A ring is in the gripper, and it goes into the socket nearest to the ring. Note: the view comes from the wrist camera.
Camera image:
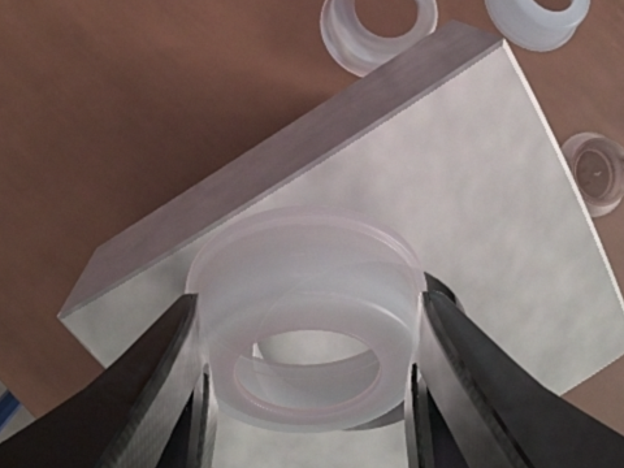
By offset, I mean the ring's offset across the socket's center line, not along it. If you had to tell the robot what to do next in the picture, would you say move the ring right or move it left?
I'd say move it right.
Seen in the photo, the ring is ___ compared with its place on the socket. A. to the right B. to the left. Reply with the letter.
B
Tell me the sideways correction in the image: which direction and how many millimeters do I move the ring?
Right, 9.5 mm
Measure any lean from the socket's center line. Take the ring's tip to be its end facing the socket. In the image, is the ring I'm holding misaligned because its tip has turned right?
Yes
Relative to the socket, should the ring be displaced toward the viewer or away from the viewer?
Away from the viewer
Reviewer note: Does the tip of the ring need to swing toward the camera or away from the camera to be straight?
The tip needs to swing 13° away from the camera.
